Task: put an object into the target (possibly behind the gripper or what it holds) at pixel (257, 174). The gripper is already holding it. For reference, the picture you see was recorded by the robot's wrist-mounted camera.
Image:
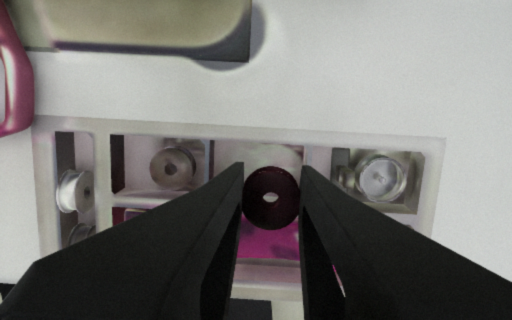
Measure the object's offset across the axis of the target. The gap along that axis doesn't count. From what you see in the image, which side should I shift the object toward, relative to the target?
The left
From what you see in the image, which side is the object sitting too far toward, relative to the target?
The right
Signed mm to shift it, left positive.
5.6 mm
